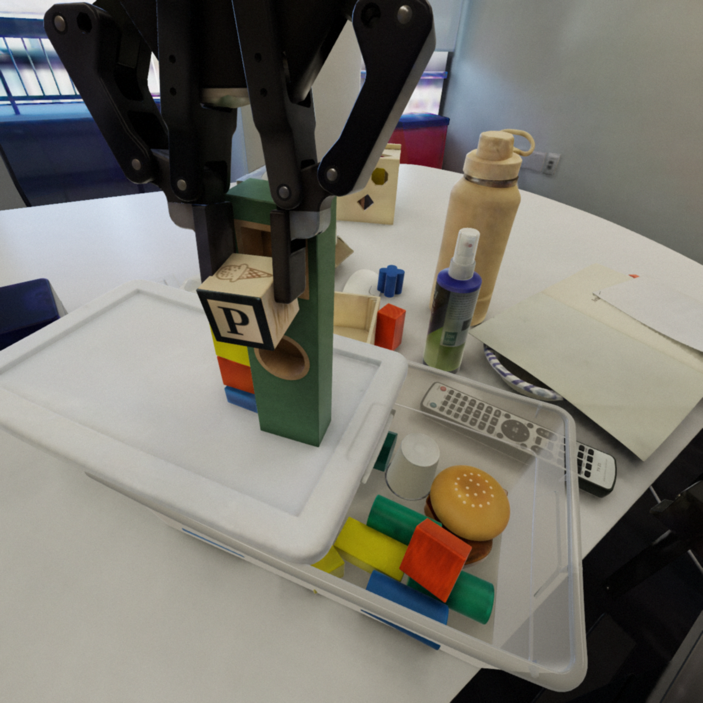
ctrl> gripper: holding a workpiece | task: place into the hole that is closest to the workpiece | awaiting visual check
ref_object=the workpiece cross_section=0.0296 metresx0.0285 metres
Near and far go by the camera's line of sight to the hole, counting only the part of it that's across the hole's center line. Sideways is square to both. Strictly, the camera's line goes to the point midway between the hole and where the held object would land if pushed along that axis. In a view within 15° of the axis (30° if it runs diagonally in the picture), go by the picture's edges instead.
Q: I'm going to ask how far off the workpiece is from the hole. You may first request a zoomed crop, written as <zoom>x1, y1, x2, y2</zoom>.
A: <zoom>180, 160, 350, 330</zoom>
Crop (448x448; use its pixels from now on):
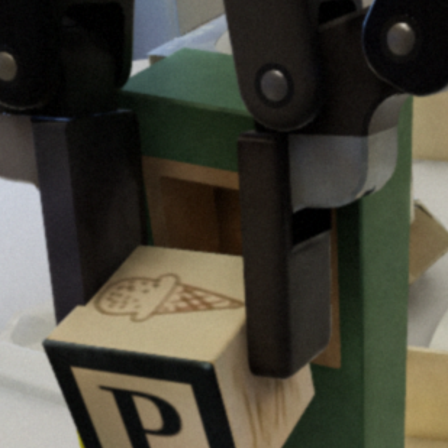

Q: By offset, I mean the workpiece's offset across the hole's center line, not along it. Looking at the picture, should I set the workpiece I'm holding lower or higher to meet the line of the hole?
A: higher

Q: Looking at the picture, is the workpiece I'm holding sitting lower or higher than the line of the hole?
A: lower

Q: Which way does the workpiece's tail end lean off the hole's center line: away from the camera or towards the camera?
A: Away

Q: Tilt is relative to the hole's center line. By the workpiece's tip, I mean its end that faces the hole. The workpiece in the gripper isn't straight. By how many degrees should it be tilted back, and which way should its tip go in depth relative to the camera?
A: 3°, tip away from the camera

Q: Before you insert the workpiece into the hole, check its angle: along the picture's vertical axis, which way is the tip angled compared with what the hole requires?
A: Up

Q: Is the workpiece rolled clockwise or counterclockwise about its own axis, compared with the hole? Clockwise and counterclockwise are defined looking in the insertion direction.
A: Counterclockwise

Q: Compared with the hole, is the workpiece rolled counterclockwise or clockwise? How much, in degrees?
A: Counterclockwise, 5 degrees

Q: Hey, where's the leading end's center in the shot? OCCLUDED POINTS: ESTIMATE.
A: (229, 321)

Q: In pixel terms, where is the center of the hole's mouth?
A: (244, 266)

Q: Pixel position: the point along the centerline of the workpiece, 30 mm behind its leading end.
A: (148, 422)

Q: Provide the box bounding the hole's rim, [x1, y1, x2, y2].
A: [159, 174, 324, 351]

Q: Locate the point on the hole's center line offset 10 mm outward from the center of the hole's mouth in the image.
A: (220, 290)

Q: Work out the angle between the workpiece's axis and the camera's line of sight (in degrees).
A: 44 degrees

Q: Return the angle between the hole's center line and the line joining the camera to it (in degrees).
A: 39 degrees

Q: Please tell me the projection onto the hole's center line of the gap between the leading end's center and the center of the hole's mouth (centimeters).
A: 1.32 cm

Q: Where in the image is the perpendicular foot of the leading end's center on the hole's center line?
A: (211, 298)

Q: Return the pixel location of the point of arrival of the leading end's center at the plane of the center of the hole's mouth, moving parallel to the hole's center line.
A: (261, 288)
